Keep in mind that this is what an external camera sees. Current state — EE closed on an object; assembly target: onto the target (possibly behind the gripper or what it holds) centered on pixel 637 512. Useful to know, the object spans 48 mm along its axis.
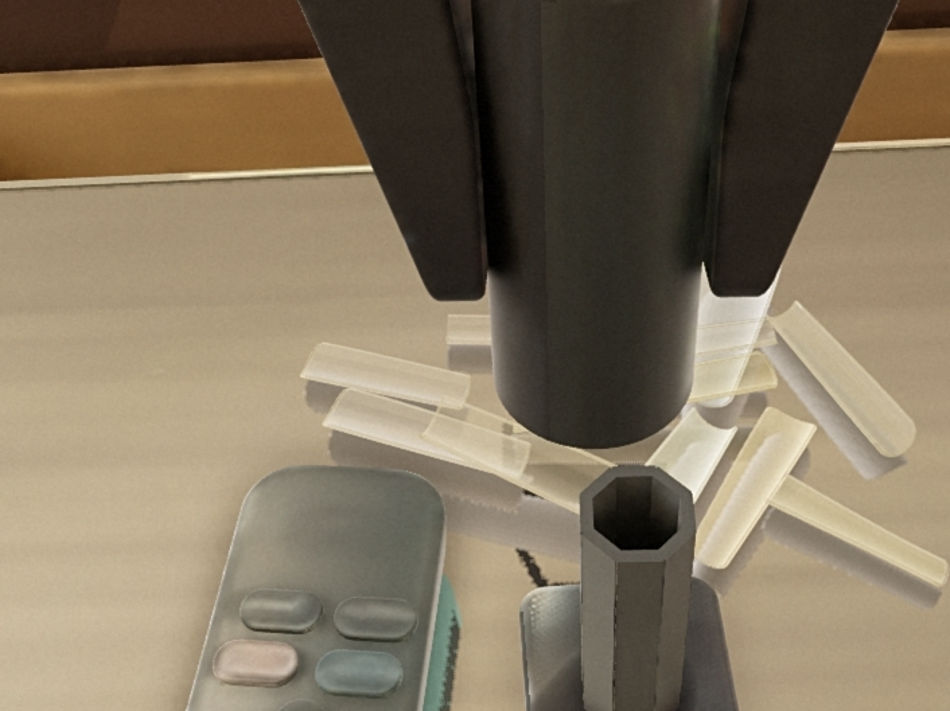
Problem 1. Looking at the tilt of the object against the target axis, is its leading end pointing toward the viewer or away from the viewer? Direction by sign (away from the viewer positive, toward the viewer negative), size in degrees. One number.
-1
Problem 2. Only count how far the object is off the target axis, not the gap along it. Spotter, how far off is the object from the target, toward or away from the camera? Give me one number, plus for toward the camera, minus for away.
+6.9 mm
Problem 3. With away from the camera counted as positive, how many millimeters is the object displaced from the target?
-6.9 mm
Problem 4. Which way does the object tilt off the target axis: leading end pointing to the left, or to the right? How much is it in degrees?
0 degrees
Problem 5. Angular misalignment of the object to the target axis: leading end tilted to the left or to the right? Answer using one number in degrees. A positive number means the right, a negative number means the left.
0
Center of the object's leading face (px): (593, 369)
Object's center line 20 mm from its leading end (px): (594, 195)
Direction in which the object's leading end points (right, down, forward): [0.05, 0.69, 0.72]
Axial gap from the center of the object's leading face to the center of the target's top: 31.6 mm
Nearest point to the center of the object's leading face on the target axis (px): (645, 311)
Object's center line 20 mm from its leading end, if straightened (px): (592, 197)
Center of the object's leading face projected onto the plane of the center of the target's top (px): (593, 567)
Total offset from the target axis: 8.2 mm
